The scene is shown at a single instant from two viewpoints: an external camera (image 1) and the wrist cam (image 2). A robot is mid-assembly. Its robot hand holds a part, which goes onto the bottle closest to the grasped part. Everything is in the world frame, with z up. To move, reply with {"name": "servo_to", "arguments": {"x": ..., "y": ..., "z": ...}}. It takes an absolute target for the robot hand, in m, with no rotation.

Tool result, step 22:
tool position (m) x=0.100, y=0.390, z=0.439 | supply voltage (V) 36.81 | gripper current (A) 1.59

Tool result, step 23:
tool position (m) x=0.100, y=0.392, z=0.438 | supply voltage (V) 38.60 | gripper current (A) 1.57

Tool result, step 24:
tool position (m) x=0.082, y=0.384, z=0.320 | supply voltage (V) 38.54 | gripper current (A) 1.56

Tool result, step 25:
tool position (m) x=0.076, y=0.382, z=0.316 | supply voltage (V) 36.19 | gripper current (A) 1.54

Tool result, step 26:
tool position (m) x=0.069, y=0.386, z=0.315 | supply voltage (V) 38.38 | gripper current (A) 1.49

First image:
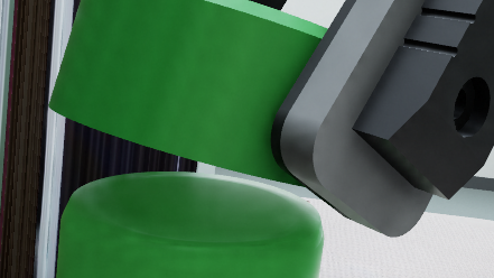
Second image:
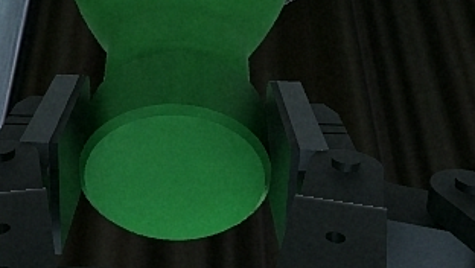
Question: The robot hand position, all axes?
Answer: x=0.069, y=0.386, z=0.315
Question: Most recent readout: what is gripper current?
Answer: 1.49 A
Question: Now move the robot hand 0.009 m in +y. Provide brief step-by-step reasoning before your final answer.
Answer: Now at x=0.069, y=0.386, z=0.315
Move by x=0.000, y=0.009, z=0.000
x: 0.069 + 0.000 = 0.069
y: 0.386 + 0.009 = 0.395
z: 0.315 + 0.000 = 0.315
Answer: {"name": "servo_to", "arguments": {"x": 0.069, "y": 0.395, "z": 0.315}}
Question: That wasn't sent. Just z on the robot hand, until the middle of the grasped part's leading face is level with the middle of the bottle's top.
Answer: {"name": "servo_to", "arguments": {"x": 0.069, "y": 0.386, "z": 0.307}}
